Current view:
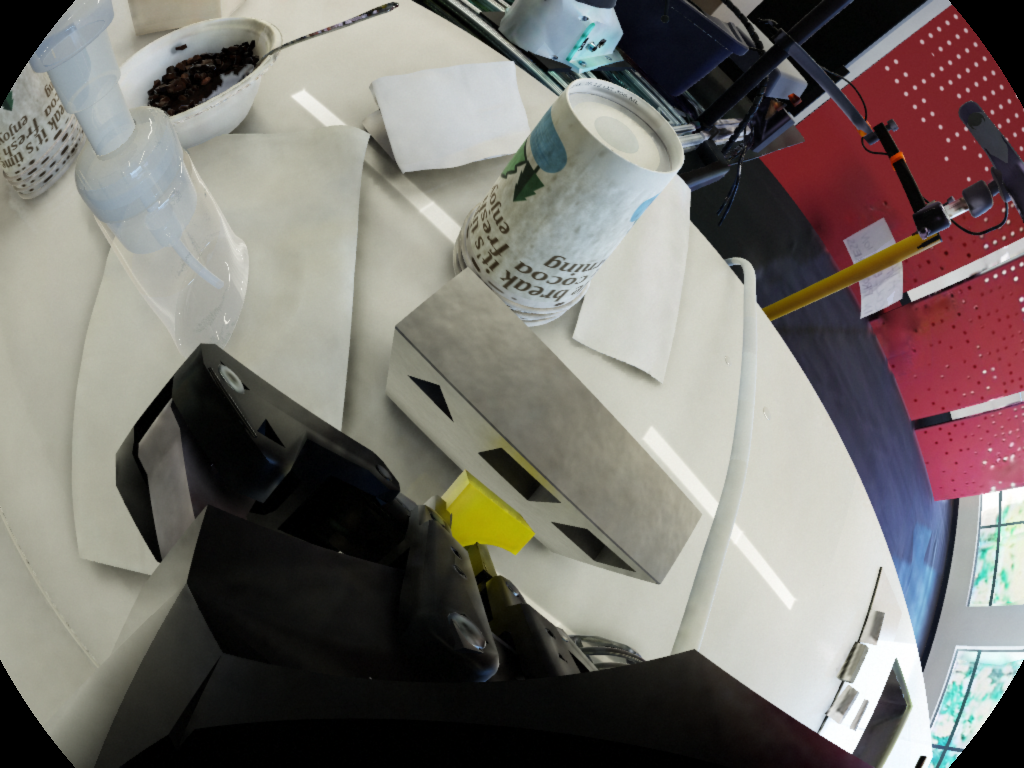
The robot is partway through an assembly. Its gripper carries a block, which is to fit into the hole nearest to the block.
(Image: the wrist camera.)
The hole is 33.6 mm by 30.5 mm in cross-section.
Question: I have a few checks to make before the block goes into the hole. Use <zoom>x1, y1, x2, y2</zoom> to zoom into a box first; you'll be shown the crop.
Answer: <zoom>370, 390, 550, 570</zoom>
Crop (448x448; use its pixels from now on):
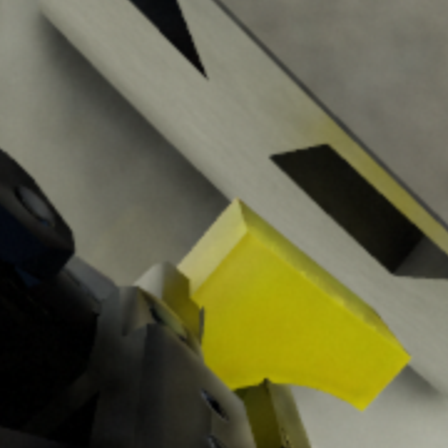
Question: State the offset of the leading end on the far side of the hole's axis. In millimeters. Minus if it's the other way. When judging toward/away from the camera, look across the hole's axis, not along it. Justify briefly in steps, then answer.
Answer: Leading end at (319, 269), hole at (364, 215)
Gap along the axis ≈ 11.4 mm
Pushed straight in, it lands at (367, 214)
Its miss has a component of 3.2 px to the near side
Scale that way ≈ 1.58 px/mm
Offset = 3.2 / 1.58 = 2.0 mm
Answer: -2.0
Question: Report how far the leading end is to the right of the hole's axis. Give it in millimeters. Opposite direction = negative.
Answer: +0.1
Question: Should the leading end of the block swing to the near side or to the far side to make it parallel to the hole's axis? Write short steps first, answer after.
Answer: If it were straight, the block would be seen about 80° from end-on
It's seen about 96° from end-on
Its back end leans 96 - 80 = 16° to the far side, so its leading end points to the near side
Answer: Far side
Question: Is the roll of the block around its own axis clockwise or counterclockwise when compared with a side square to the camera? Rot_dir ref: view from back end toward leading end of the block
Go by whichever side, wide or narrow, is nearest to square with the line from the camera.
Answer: Clockwise
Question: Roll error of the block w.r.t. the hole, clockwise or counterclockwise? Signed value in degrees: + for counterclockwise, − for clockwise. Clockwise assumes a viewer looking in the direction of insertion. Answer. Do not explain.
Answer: +1
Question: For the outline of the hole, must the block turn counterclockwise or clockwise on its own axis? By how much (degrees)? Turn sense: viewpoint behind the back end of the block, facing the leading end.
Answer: Clockwise, 1°
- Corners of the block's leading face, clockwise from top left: (240, 191), (375, 302), (414, 360), (247, 227)
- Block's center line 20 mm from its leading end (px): (233, 366)
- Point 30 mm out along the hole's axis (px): (236, 362)
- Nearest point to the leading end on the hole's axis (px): (317, 270)
